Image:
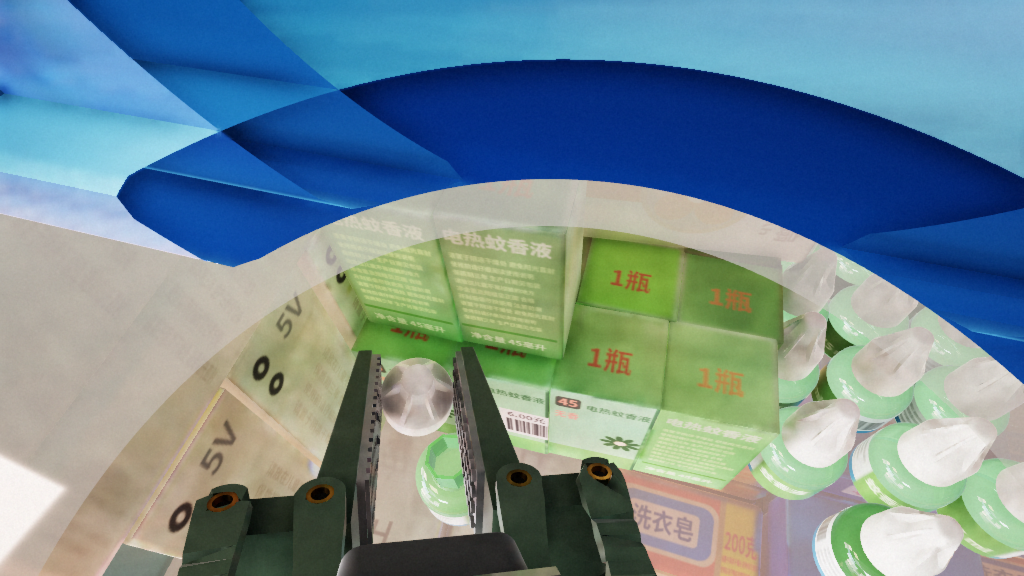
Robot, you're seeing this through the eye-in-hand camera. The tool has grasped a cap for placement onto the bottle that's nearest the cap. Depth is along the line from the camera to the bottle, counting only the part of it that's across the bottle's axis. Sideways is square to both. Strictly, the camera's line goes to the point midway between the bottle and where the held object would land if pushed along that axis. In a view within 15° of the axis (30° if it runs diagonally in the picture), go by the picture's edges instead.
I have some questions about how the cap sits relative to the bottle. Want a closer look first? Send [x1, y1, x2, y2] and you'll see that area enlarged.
[310, 336, 550, 576]
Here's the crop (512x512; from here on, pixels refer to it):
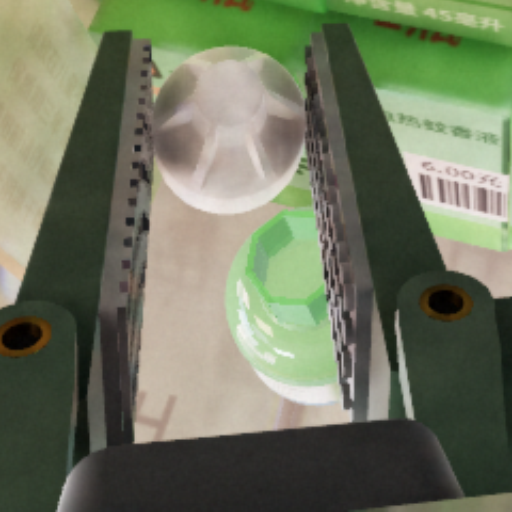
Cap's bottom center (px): [229, 137]
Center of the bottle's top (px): [295, 257]
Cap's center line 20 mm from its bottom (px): [229, 115]
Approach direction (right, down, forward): [0.05, 0.56, 0.82]
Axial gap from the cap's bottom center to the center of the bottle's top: 50.1 mm
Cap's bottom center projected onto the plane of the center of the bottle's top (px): [273, 228]
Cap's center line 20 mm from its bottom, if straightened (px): [206, 91]
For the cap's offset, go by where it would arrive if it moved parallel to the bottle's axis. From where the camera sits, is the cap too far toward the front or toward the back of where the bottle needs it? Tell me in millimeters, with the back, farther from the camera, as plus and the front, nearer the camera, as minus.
+8.1 mm
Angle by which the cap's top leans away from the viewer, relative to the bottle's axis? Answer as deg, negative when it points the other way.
-16.4
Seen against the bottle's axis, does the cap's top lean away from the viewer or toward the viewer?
Toward
